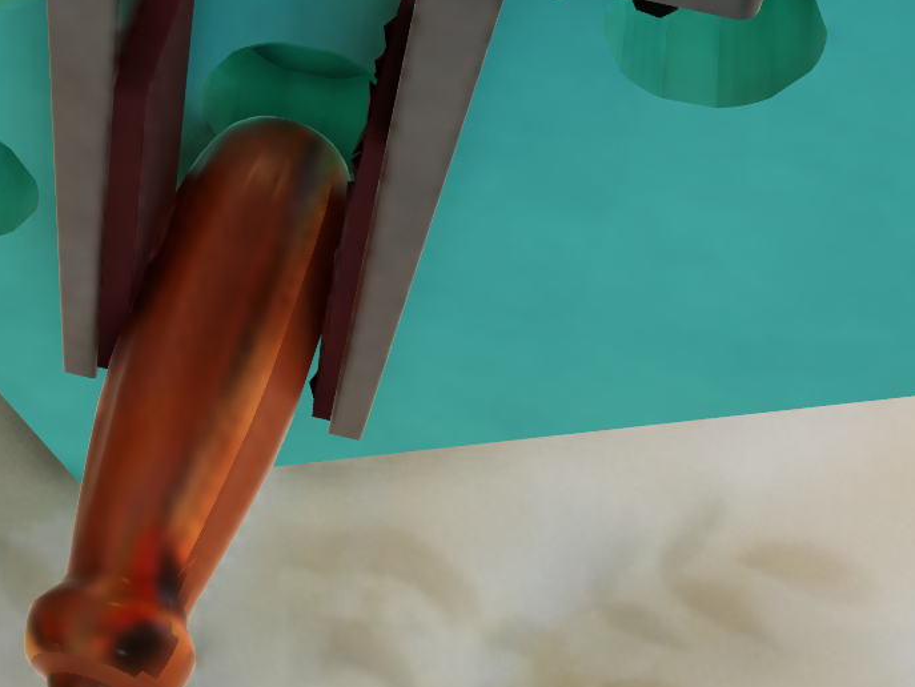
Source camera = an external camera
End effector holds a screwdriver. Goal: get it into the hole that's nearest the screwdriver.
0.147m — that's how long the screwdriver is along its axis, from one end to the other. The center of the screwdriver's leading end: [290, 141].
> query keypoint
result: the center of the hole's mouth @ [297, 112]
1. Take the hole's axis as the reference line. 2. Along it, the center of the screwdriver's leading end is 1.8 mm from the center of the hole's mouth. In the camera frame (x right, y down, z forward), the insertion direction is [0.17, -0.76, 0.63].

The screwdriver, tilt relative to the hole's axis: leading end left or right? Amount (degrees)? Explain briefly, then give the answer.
Leading end at [290, 141]
50 mm back along its center line: [145, 545]
If it were straight, that would be at [203, 530]
The difference has a component of 54.8 px left
At about 10.36 px/mm, that's 54.8 / 10.36 = 5.3 mm
Its tail end leans asin(5.3 / 50) = 6° that way, so its leading end points right
=> right, 6 degrees
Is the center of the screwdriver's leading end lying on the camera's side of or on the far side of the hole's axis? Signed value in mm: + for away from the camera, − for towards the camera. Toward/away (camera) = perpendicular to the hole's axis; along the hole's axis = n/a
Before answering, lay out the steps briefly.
Leading end at [290, 141], hole at [297, 112]
Gap along the axis ≈ 1.8 mm
Pushed straight in, it lands at [293, 129]
Its miss has a component of 16.8 px away from the camera
Scale that way ≈ 5.98 px/mm
Offset = 16.8 / 5.98 = 2.8 mm
=> 2.8
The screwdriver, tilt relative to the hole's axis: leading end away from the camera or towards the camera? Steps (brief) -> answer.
Leading end at [290, 141]
50 mm back along its center line: [145, 545]
If it were straight, that would be at [203, 530]
The difference has a component of 34.1 px away from the camera
At about 5.14 px/mm, that's 34.1 / 5.14 = 6.6 mm
Its tail end leans asin(6.6 / 50) = 8° that way, so its leading end points towards the camera
=> towards
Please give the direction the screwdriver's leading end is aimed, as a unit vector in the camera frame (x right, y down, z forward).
[0.29, -0.81, 0.51]
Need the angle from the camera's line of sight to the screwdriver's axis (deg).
57 degrees
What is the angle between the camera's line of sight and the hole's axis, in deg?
49 degrees
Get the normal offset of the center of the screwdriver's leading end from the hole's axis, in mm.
2.8 mm
